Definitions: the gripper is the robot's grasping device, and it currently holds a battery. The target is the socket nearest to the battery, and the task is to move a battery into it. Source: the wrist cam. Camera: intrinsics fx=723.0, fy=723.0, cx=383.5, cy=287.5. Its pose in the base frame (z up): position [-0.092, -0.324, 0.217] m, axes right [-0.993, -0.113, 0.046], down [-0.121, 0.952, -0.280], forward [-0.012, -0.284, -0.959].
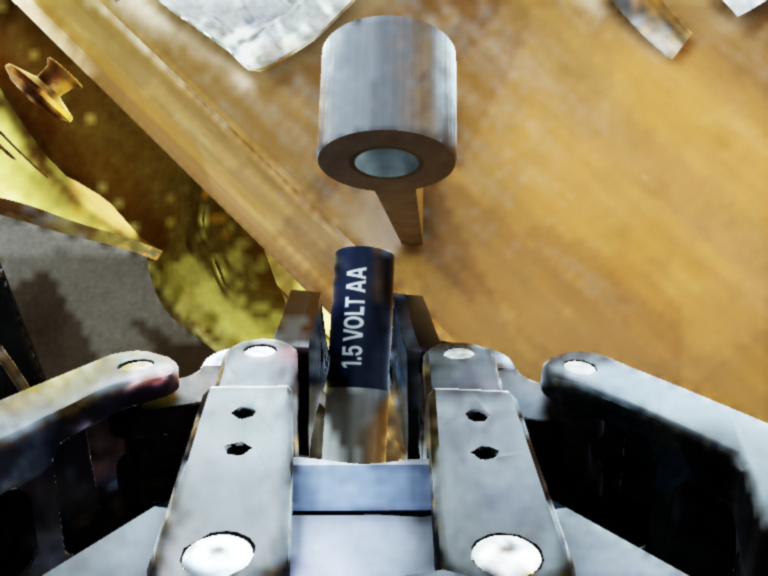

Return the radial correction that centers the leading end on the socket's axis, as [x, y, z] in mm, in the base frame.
[-4.5, -0.4, 3.0]

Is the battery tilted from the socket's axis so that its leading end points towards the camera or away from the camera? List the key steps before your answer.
Leading end at (365, 253)
30 mm back along its center line: (358, 380)
If it were straight, that would be at (361, 379)
The difference has a component of 1.0 px away from the camera
At about 0.71 px/mm, that's 1.0 / 0.71 = 1.4 mm
Its back end leans asin(1.4 / 30) = 3° that way, so its leading end points towards the camera
Answer: Towards

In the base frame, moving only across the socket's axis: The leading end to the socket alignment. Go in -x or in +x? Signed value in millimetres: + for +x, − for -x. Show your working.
Move right ≈ 4.6 mm, along [-1.00, -0.09, 0.03]
Move away from the camera ≈ -2.8 mm, along [-0.02, 0.00, -1.00]
x: 4.6 × -1.0 + -2.8 × -0.02 = -4.5 mm
Answer: -4.5

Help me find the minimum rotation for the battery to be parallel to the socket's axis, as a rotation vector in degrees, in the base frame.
[3, 0, 1]

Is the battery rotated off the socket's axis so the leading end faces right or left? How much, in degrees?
Right, 1 deg

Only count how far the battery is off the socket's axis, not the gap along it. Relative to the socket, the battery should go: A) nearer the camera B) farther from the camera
A

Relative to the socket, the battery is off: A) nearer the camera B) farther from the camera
B
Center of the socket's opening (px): (386, 163)
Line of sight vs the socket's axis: 64 deg
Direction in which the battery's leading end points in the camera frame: [0.05, -0.97, 0.23]
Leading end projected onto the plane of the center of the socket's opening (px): (367, 168)
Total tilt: 3 deg
